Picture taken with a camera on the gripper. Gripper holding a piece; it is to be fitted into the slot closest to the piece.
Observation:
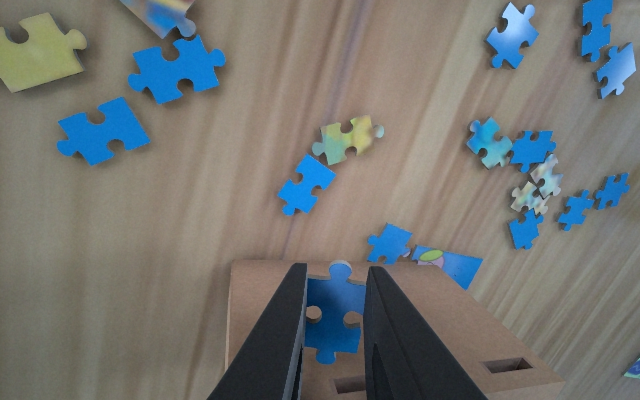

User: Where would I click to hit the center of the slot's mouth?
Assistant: (365, 382)
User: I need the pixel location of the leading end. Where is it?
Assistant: (324, 361)
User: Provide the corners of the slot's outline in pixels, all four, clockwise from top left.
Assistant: (333, 379), (390, 372), (397, 386), (337, 394)
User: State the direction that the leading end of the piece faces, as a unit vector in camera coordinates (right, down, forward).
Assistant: [-0.12, 0.94, 0.32]
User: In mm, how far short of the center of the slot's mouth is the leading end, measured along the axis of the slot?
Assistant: 5 mm
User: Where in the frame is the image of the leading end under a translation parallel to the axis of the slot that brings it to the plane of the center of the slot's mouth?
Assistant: (321, 375)
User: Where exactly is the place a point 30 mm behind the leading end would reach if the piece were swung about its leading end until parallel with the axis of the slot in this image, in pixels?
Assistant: (348, 262)
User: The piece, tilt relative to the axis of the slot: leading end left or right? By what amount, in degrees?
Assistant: Right, 3°
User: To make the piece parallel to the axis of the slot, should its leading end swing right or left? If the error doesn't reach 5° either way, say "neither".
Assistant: neither
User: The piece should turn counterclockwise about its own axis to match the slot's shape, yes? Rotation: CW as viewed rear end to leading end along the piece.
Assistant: Yes
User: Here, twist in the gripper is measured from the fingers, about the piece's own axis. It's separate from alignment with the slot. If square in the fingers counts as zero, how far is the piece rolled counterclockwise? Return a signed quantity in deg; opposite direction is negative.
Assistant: -2
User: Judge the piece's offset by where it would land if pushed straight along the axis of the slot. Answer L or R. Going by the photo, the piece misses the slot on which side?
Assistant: L
